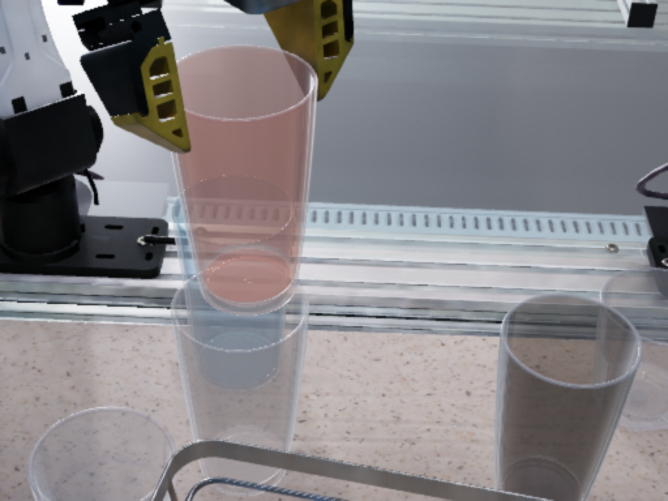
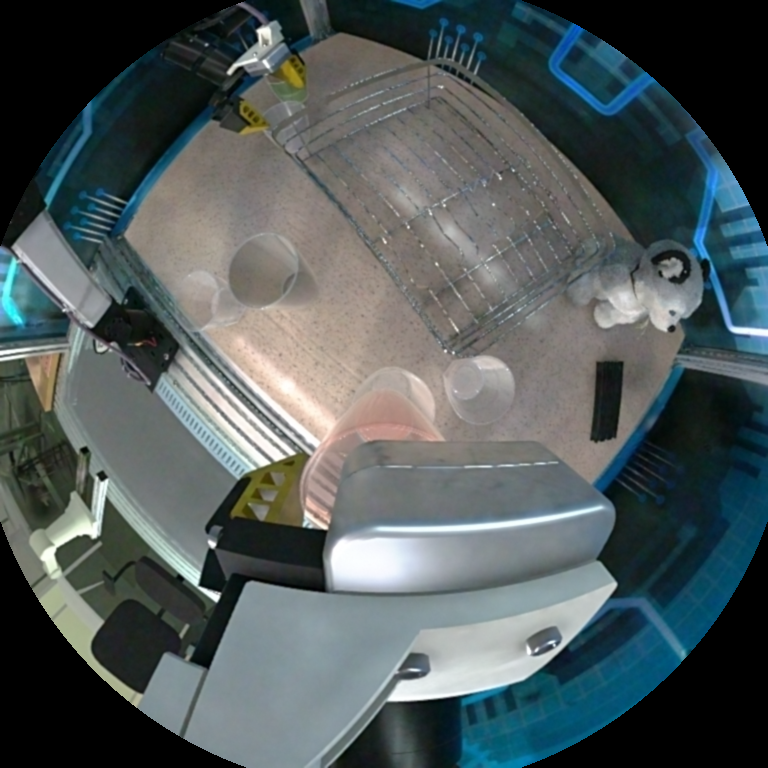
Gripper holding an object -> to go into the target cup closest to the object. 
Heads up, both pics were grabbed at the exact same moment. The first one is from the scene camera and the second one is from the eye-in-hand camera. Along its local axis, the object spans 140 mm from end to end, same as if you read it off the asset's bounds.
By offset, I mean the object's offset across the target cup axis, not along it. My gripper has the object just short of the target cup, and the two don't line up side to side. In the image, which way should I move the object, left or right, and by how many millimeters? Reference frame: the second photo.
Right, 9.2 mm
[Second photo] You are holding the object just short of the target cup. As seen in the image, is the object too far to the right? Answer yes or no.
No
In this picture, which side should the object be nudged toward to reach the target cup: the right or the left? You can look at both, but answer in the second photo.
It should be nudged toward the right.
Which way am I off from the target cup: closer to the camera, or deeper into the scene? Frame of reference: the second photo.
Deeper into the scene.
